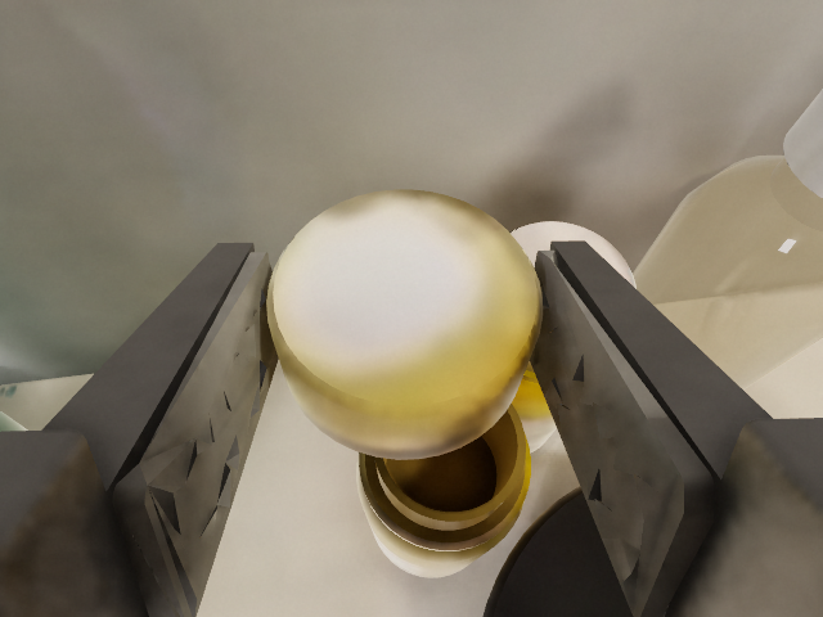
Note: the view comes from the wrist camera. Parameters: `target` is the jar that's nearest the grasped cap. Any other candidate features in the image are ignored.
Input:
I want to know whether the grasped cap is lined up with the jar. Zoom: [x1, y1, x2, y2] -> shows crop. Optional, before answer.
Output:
[250, 127, 740, 617]
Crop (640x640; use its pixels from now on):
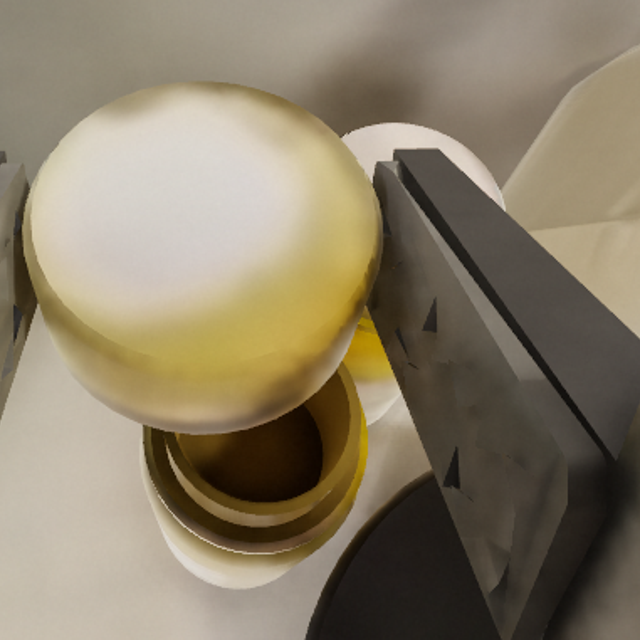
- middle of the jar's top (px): (261, 408)
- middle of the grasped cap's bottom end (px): (201, 285)
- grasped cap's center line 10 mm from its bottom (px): (203, 231)
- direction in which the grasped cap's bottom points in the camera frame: [-0.03, 0.55, 0.84]
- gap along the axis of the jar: 0.026 m
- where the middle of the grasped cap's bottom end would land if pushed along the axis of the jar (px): (201, 368)

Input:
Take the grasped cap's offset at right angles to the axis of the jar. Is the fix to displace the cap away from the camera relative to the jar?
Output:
No

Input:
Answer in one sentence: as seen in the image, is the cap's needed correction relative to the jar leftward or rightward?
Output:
Its needed correction is rightward.

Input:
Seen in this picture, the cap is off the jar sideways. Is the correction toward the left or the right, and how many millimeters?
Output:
Toward the right, 8 mm

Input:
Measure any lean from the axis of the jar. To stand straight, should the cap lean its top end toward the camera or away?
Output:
toward
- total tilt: 4°
